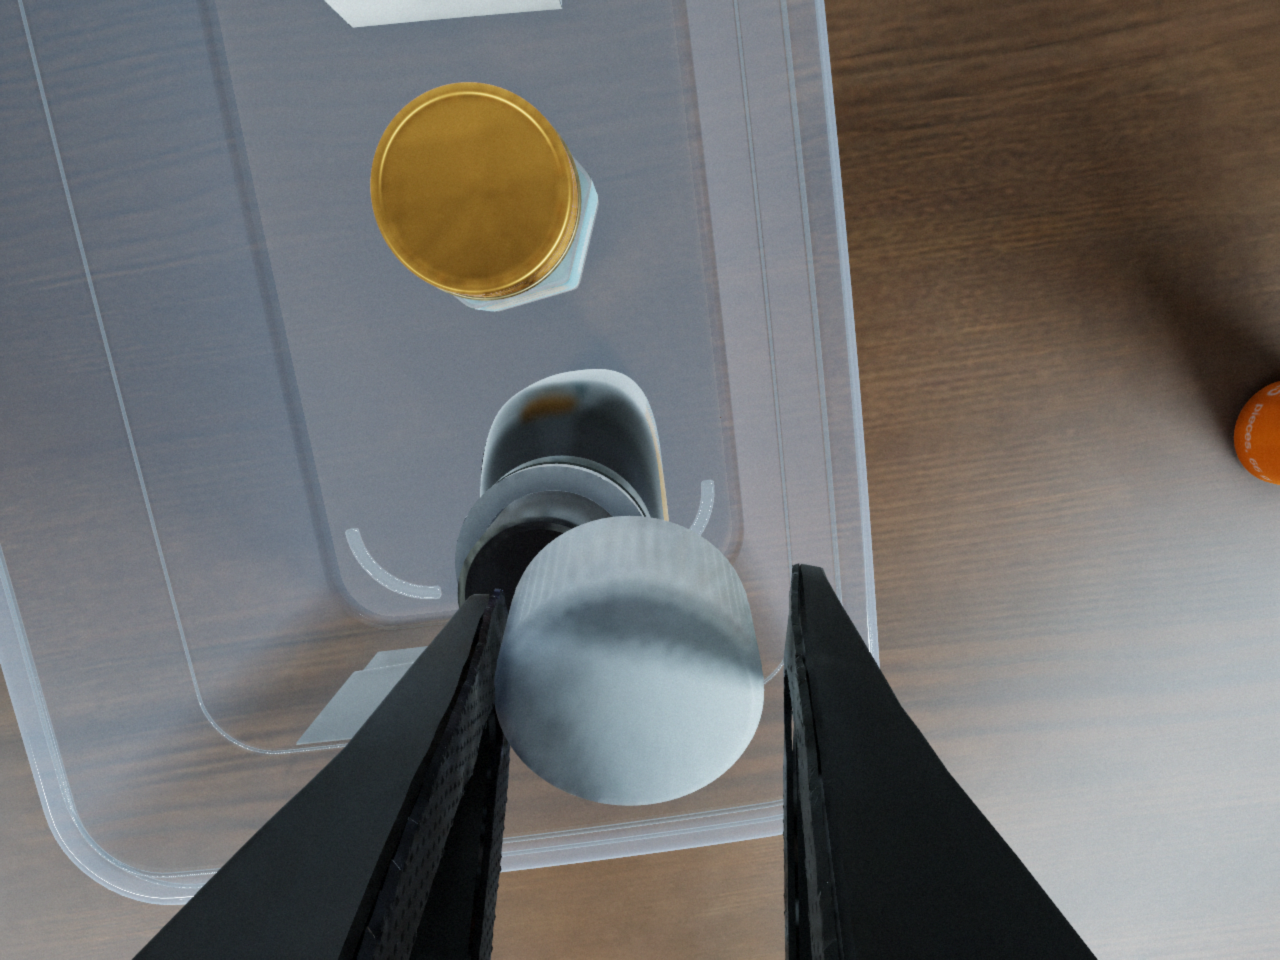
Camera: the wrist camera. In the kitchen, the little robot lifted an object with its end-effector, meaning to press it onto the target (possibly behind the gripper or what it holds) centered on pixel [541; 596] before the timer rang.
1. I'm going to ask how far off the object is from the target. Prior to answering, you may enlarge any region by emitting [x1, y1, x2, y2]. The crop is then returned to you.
[260, 290, 930, 960]
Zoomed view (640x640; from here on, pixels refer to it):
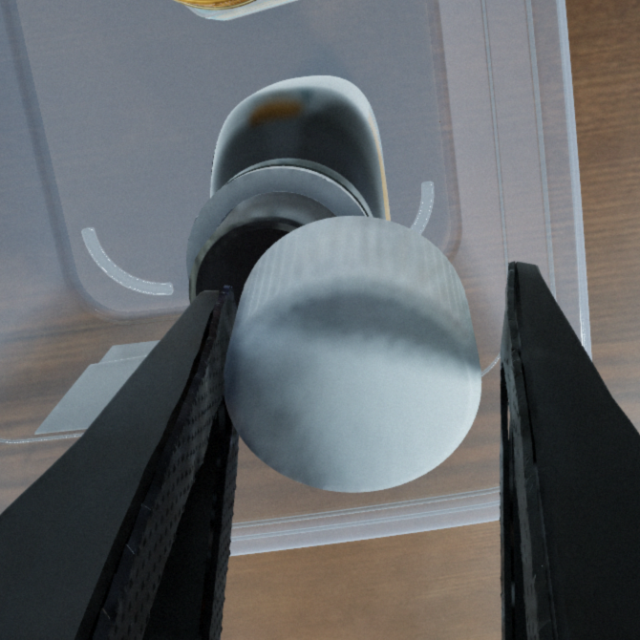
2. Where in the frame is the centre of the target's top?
[269, 293]
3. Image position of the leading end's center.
[353, 318]
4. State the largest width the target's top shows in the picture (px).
163 px
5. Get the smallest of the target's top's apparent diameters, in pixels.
153 px
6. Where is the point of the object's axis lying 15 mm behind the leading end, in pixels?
[352, 389]
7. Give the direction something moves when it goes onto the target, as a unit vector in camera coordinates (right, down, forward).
[0.02, -0.17, 0.99]
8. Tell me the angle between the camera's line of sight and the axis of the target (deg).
19°
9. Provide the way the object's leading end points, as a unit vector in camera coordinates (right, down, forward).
[0.00, -0.38, 0.93]
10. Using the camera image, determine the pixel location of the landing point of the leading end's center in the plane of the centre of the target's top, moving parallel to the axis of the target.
[354, 308]
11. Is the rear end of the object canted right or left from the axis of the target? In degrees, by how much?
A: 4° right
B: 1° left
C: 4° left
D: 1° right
A
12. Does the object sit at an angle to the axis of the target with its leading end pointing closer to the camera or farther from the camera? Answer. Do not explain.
Closer
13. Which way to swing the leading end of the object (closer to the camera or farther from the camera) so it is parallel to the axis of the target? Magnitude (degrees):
Farther, 12°
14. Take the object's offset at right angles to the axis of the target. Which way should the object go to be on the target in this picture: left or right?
left
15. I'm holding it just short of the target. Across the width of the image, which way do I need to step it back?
To the left.
